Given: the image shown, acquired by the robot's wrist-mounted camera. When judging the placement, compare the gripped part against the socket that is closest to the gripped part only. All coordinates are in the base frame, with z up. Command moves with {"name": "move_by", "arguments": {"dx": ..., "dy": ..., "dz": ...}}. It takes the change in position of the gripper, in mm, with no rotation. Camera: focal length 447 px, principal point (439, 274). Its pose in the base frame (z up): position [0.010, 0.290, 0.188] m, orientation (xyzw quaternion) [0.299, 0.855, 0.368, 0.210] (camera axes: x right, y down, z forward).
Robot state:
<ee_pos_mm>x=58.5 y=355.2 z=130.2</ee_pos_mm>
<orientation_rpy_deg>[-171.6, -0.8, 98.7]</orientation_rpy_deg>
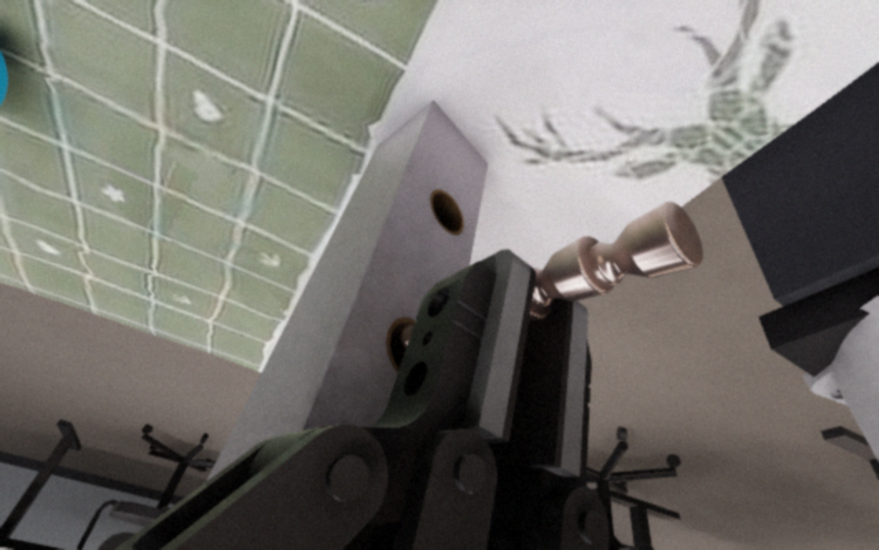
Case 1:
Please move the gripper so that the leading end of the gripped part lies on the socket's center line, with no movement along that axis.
{"name": "move_by", "arguments": {"dx": 0.0, "dy": 2.0, "dz": 1.7}}
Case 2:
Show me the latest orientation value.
[-171.6, -0.8, 98.7]
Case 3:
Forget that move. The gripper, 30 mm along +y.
{"name": "move_by", "arguments": {"dx": 0.0, "dy": 30.0, "dz": 0.0}}
